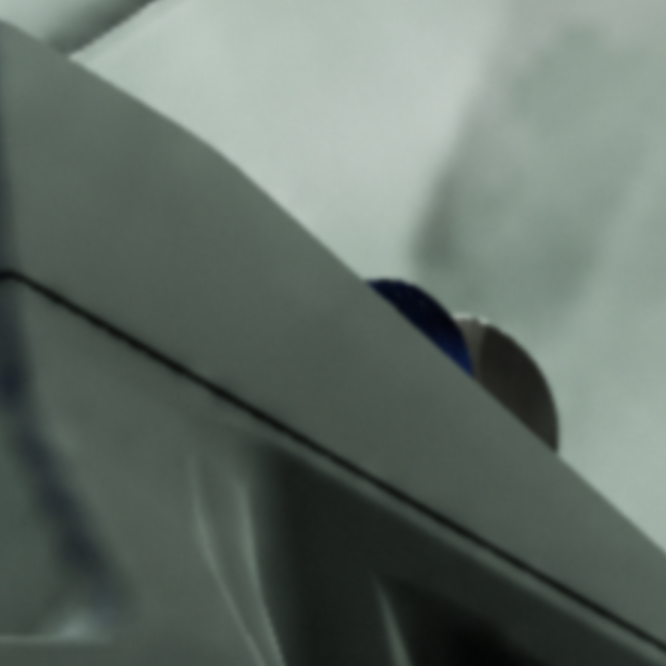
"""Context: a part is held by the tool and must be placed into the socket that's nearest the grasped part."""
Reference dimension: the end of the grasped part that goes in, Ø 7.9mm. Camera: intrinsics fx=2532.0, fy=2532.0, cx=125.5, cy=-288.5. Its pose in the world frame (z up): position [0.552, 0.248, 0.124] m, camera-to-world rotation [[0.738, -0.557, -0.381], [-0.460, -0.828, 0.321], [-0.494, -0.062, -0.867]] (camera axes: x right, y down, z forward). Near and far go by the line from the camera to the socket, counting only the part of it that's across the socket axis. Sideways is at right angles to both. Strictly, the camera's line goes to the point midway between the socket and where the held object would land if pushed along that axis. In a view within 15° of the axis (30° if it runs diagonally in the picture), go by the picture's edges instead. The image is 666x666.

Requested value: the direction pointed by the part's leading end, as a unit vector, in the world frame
[0.04, -0.14, -0.99]
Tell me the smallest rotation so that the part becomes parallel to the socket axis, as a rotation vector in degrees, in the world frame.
[8, 2, 0]
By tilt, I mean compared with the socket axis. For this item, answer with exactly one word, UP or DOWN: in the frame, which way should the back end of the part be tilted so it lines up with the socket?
DOWN
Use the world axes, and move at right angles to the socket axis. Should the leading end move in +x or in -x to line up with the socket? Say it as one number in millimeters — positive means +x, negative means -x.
-0.8
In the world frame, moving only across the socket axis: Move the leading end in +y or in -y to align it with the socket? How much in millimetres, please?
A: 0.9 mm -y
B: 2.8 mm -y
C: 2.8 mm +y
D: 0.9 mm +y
B
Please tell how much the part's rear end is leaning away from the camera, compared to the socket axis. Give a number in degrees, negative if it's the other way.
2.9
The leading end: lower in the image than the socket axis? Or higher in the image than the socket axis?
higher
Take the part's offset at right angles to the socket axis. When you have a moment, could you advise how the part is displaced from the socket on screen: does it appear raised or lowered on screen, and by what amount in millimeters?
Raised, 2.9 mm
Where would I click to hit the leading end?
(391, 375)
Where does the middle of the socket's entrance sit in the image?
(456, 423)
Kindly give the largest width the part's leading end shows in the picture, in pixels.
197 px
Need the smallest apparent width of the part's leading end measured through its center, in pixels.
164 px
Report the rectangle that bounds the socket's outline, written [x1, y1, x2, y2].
[361, 318, 556, 529]
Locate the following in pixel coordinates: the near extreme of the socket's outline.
(545, 384)
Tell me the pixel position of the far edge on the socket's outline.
(371, 460)
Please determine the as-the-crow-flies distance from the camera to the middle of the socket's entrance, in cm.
11.5 cm
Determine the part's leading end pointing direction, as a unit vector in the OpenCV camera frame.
[0.58, 0.16, 0.80]
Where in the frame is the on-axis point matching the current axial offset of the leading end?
(409, 445)
